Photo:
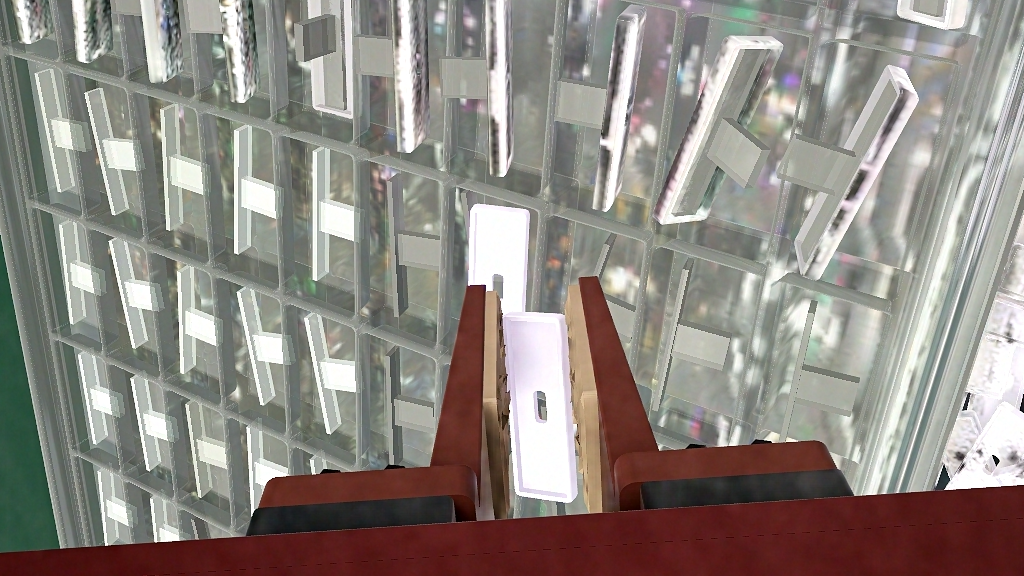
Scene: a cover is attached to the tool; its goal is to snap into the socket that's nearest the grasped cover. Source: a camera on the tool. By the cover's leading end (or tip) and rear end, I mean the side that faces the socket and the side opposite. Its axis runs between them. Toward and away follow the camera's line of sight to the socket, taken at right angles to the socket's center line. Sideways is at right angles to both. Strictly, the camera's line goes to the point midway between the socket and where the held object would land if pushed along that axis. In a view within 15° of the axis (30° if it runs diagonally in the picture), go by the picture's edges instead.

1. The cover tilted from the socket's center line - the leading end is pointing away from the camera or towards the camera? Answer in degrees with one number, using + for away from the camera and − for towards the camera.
+10

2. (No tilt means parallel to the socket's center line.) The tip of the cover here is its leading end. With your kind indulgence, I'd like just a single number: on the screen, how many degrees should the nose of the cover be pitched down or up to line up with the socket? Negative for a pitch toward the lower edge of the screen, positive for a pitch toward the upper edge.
+3°

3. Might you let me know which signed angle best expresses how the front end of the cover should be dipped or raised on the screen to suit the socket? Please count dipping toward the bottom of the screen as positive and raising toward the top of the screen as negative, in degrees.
-3°

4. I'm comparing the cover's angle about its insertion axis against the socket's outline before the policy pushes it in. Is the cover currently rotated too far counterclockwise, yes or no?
Yes.

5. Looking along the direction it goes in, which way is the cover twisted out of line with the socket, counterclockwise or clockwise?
It's twisted 14° counterclockwise out of line.
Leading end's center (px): (543,404)
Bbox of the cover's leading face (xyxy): [508, 310, 578, 497]
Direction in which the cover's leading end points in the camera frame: [0.44, -0.24, 0.86]
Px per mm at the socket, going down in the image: 5.0
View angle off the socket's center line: 37 degrees

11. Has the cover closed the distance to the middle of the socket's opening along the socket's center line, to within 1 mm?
No
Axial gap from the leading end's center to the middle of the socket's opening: 22.1 mm
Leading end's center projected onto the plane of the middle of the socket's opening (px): (595,352)
